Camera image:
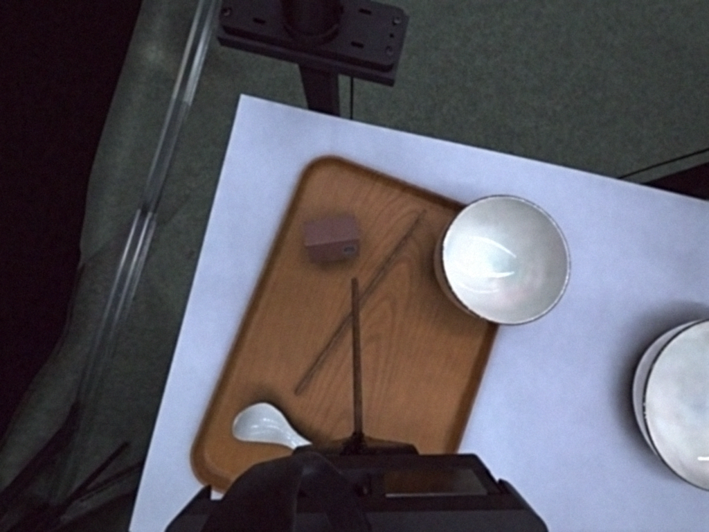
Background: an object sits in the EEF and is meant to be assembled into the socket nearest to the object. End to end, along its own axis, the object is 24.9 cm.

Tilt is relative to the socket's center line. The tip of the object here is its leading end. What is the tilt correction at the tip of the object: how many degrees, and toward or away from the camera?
3° toward the camera
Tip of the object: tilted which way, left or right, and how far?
8° to the right
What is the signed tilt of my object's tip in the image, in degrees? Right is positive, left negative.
8°
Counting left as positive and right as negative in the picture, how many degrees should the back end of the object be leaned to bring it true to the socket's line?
-8°
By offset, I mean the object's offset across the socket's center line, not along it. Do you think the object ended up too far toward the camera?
Yes
